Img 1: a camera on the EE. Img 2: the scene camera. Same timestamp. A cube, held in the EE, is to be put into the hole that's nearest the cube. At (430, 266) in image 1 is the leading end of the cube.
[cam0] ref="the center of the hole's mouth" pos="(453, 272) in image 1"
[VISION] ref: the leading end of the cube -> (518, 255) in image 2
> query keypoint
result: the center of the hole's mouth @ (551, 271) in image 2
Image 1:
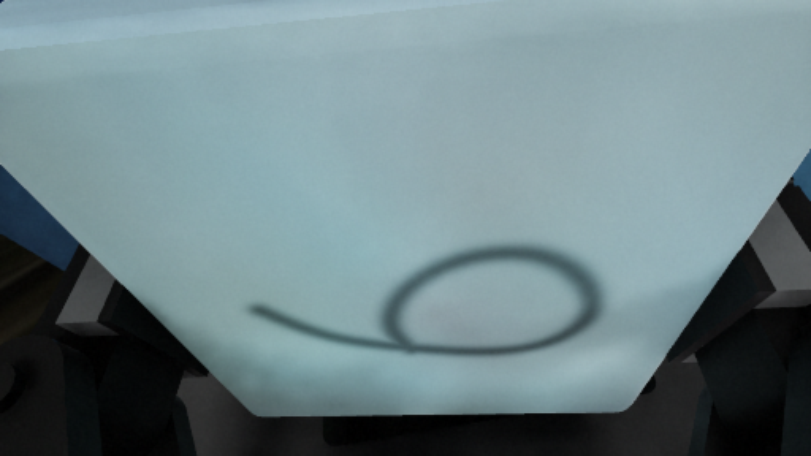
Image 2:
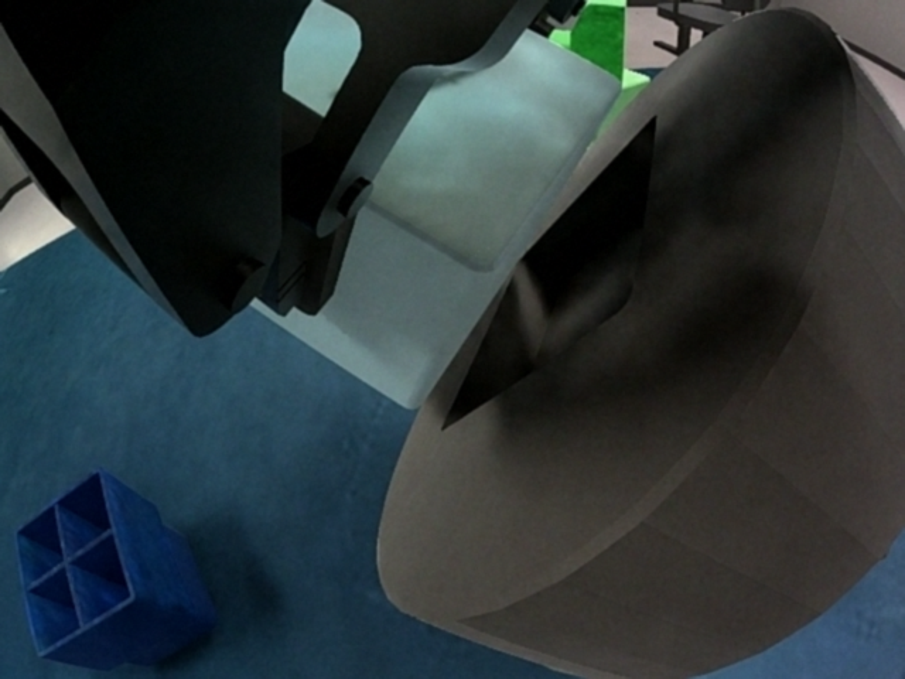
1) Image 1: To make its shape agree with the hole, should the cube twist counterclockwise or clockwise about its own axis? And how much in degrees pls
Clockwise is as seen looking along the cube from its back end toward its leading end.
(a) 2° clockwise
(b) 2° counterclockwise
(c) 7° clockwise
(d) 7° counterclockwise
d
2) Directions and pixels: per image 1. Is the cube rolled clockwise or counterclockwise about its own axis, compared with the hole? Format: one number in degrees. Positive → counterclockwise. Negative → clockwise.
-7
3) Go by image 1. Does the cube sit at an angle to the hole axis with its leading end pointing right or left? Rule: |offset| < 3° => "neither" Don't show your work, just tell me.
left
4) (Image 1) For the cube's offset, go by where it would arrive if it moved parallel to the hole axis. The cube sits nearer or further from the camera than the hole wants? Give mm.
Nearer, 3 mm.
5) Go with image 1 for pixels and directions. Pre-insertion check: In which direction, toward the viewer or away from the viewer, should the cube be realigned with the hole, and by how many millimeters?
Away from the viewer, 3 mm
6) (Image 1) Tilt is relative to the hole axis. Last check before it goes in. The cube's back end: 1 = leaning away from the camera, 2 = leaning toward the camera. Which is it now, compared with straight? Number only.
1
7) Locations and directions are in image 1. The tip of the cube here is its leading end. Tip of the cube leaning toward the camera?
Yes
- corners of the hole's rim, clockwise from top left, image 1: (321, 196), (547, 146), (661, 391), (322, 448)
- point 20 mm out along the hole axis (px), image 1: (445, 229)
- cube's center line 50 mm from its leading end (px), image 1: (414, 67)
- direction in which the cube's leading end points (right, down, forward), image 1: [0.09, 0.69, 0.72]
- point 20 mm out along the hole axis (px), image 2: (485, 226)
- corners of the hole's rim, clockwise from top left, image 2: (657, 112), (629, 305), (438, 433), (520, 258)
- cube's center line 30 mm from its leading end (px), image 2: (411, 189)
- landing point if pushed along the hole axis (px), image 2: (553, 280)
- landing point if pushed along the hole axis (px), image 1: (435, 286)
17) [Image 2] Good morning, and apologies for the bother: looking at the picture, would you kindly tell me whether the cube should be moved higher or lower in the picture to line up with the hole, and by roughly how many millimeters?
Higher, by 1 mm
